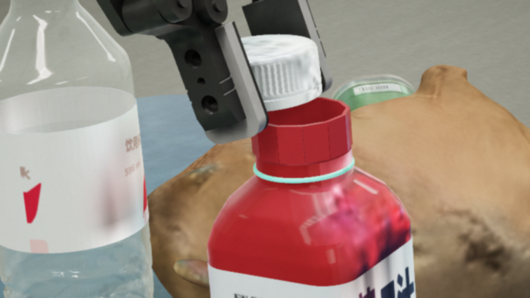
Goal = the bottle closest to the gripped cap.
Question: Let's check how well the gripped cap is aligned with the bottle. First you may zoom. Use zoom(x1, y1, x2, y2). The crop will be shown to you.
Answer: zoom(150, 0, 420, 270)
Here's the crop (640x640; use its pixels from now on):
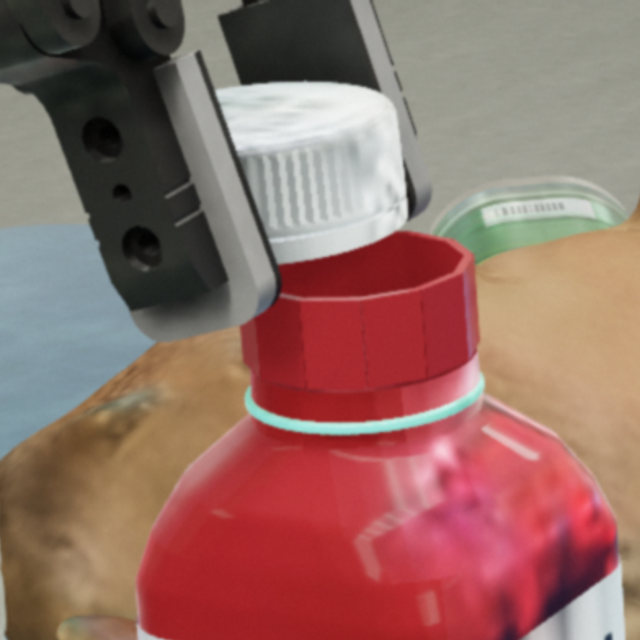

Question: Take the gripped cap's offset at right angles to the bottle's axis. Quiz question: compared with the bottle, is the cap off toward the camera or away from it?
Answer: Away from it

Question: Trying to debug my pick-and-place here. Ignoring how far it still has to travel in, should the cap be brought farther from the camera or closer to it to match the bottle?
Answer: Closer
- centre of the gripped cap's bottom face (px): (270, 226)
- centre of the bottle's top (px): (354, 265)
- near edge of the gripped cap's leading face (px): (272, 265)
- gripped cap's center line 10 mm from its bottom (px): (263, 159)
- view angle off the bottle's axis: 73.3 deg
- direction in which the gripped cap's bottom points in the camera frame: [0.10, 0.95, 0.30]
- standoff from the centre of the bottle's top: 6 mm
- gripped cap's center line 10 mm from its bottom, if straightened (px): (264, 159)
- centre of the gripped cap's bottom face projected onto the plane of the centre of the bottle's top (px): (273, 263)
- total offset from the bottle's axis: 12 mm
